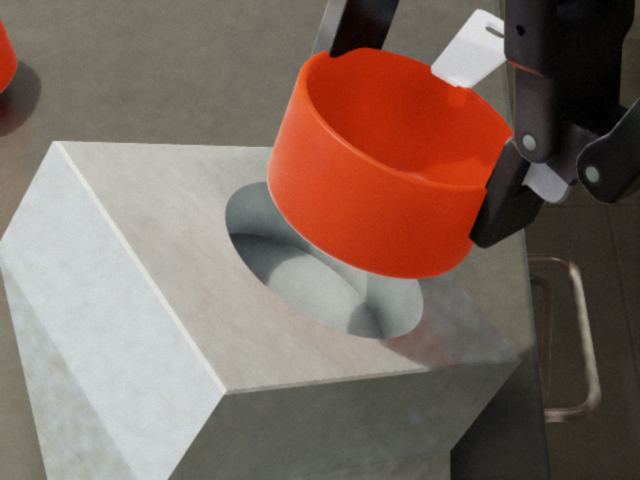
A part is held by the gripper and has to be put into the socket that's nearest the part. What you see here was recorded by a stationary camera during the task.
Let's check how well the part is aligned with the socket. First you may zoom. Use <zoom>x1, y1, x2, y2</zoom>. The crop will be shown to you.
<zoom>70, 70, 440, 440</zoom>
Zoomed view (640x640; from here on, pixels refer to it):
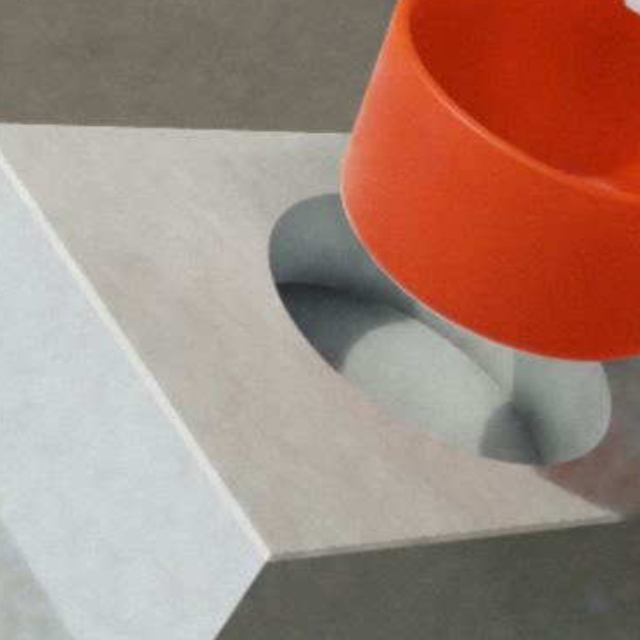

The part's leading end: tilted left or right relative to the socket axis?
Right

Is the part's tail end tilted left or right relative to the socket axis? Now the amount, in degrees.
Left, 7°

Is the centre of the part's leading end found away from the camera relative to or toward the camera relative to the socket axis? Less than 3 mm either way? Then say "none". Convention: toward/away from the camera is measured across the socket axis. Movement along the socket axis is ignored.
Toward

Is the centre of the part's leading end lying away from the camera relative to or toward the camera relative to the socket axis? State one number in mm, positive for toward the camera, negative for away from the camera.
+4.9

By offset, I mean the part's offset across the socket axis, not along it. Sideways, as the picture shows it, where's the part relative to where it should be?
Too far right

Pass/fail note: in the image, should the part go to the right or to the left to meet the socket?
To the left

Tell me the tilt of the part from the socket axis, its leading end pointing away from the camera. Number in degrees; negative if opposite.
+4

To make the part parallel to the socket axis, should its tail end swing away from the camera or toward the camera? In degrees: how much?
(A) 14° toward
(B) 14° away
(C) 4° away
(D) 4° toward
C
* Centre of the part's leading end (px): (509, 249)
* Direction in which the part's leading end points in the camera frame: [-0.35, 0.76, 0.55]
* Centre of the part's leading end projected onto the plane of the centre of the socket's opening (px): (446, 344)
